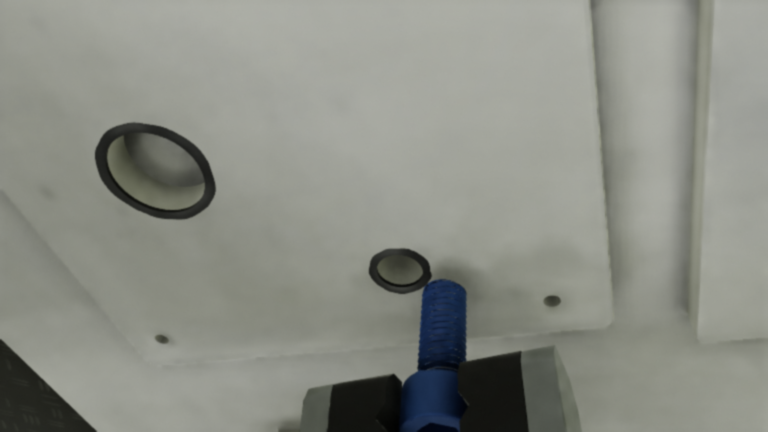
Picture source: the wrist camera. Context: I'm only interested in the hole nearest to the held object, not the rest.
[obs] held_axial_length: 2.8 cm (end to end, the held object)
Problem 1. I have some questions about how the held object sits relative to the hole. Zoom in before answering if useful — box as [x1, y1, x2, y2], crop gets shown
[310, 152, 590, 432]
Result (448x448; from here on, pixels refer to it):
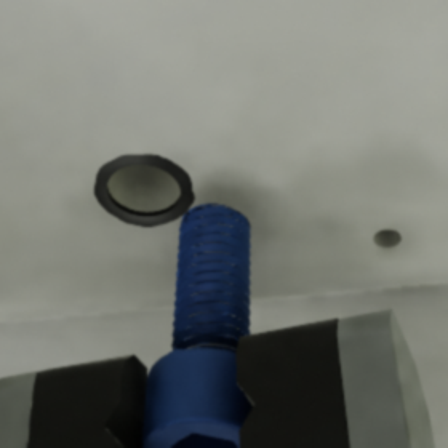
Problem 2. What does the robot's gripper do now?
Swing the held object's back end 4° toward the camera, pivoting on its leading end. Shift the held object 9 mm left and 3 mm away from the camera. Then guide it straight in.
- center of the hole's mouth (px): [143, 191]
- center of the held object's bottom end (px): [215, 223]
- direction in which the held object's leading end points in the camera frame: [0.10, -0.70, 0.70]
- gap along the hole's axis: 7 mm
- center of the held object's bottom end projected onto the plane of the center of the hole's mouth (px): [217, 182]
